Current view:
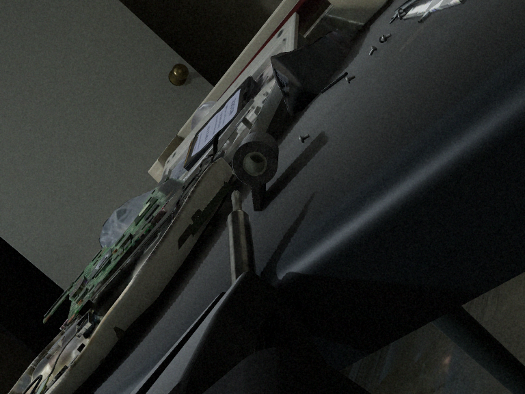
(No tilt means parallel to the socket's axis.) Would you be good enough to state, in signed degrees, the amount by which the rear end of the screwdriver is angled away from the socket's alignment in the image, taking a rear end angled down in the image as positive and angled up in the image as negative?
+23.9°

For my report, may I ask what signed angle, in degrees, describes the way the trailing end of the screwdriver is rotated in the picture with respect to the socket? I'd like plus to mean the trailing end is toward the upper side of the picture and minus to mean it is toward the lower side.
-23.9°

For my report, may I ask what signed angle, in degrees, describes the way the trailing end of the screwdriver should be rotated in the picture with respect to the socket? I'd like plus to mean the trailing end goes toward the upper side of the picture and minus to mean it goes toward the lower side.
+23.9°

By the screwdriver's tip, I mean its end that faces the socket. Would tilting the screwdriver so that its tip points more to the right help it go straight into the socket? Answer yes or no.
yes

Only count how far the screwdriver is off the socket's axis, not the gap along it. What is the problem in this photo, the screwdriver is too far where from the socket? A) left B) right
A
